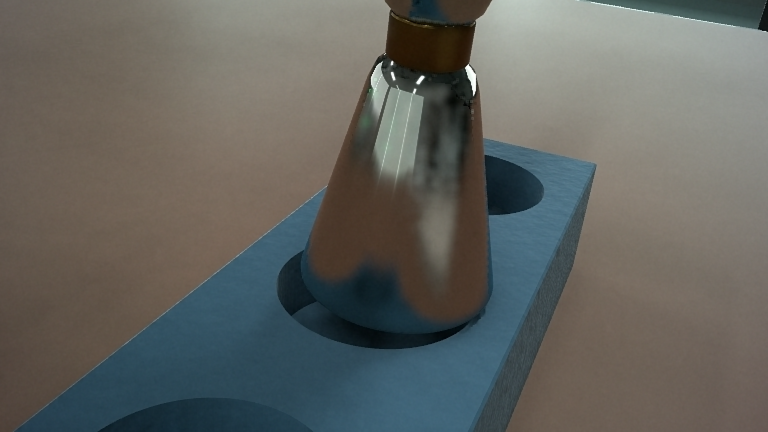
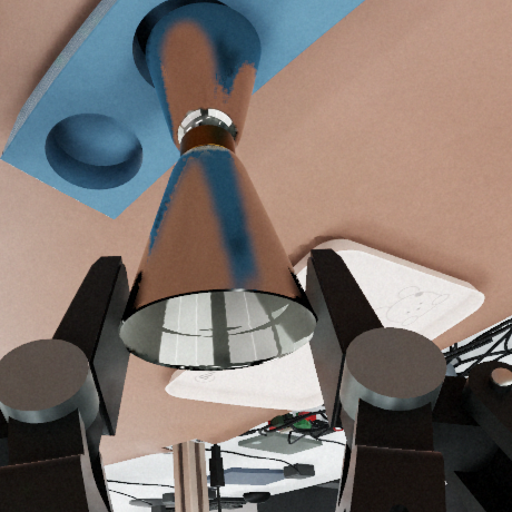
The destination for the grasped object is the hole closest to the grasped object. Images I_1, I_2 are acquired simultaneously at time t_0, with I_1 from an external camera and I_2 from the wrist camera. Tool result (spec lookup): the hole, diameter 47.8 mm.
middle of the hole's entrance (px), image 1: (378,286)
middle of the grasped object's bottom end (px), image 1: (397,270)
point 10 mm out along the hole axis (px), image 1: (381,249)
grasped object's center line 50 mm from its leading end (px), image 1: (425,69)
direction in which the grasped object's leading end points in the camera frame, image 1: [-0.11, 0.85, 0.51]
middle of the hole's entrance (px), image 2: (191,50)
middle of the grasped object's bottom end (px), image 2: (203,53)
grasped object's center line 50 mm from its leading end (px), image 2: (207,138)
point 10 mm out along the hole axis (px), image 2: (191,62)
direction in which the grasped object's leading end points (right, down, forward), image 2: [-0.09, -0.77, 0.63]
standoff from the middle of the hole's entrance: 4 mm
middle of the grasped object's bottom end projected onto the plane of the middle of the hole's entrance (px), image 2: (203,49)
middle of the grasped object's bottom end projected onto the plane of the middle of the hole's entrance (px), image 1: (395,283)
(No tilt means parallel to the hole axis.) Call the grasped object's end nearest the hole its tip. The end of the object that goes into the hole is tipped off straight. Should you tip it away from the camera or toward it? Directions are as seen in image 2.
away
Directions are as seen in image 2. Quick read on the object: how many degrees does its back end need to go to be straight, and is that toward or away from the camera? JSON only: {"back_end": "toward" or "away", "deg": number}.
{"back_end": "toward", "deg": 4}
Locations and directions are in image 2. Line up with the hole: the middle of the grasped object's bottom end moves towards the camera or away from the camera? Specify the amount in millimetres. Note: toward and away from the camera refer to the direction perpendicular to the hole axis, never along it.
0 mm
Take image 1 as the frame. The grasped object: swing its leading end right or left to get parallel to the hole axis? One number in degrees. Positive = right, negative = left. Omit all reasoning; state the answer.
1
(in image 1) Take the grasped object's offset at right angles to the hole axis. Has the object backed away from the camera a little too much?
Yes
